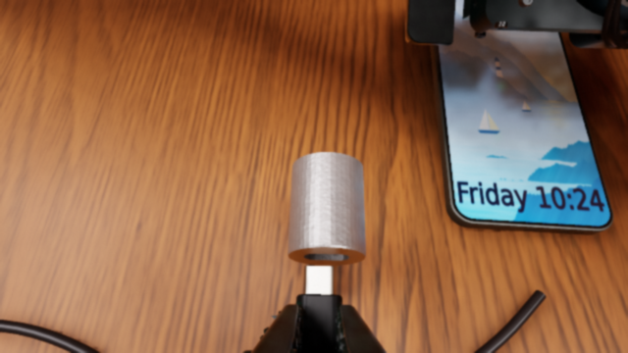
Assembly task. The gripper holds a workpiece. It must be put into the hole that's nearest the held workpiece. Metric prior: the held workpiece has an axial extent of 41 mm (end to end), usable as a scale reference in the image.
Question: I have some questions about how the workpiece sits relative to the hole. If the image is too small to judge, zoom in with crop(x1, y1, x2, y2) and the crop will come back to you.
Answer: crop(230, 173, 410, 353)
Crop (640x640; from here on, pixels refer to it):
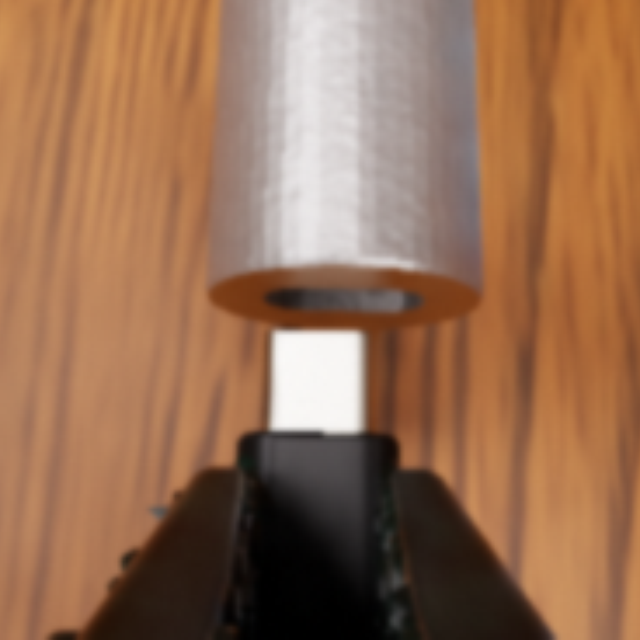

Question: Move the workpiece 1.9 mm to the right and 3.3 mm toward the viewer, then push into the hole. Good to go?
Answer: No. That move goes the wrong way. Shift the workpiece 1.9 mm to the right and 3.3 mm away from the viewer. Then push it straight in.

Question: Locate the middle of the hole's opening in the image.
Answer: (343, 300)

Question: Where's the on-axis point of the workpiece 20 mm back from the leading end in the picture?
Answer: (316, 622)

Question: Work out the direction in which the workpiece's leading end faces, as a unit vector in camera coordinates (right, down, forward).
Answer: [0.02, -0.92, 0.40]

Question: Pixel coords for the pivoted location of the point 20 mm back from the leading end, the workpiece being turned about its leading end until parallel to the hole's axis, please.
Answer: (314, 621)

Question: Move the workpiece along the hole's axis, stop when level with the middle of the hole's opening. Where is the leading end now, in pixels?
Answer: (320, 289)
